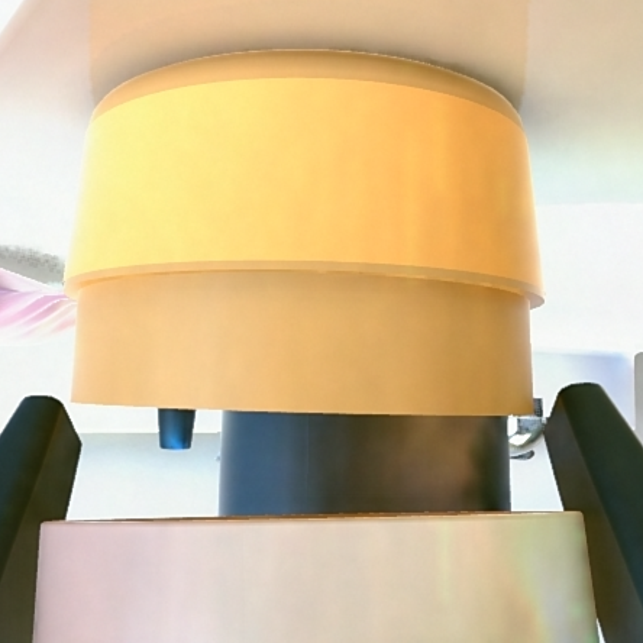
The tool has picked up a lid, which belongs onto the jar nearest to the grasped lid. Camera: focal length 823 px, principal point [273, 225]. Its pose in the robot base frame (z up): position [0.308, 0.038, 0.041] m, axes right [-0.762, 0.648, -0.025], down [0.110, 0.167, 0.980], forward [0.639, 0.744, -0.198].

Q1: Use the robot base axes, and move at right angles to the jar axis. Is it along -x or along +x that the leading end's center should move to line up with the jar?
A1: +x

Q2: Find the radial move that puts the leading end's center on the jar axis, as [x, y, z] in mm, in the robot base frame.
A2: [2.7, 0.9, 0.0]

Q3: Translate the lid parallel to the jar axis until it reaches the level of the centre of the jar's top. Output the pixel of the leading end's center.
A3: [310, 407]

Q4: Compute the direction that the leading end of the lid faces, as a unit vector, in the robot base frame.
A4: [0.12, 0.07, -0.99]

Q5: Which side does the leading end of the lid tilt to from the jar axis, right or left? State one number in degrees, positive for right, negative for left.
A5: -2.8

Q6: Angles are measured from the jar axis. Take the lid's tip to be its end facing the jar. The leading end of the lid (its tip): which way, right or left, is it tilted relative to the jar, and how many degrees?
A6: Left, 2.8°

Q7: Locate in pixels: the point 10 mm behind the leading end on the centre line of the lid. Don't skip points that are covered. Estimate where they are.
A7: [311, 594]

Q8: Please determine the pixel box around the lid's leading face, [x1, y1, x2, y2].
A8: [43, 510, 582, 522]

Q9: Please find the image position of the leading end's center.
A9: [308, 516]

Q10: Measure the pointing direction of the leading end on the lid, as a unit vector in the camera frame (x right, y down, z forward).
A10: [-0.02, -0.95, 0.33]

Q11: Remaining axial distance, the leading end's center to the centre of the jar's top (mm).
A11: 15 mm

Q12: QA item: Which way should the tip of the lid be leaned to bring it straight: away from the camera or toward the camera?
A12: The tip should be leaned 7.5° toward the camera.

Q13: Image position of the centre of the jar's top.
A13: [299, 407]

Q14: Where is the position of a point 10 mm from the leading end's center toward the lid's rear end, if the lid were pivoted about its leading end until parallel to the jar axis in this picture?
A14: [307, 592]

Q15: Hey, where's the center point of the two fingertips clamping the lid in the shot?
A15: [307, 432]

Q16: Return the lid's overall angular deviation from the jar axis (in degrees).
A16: 8.0
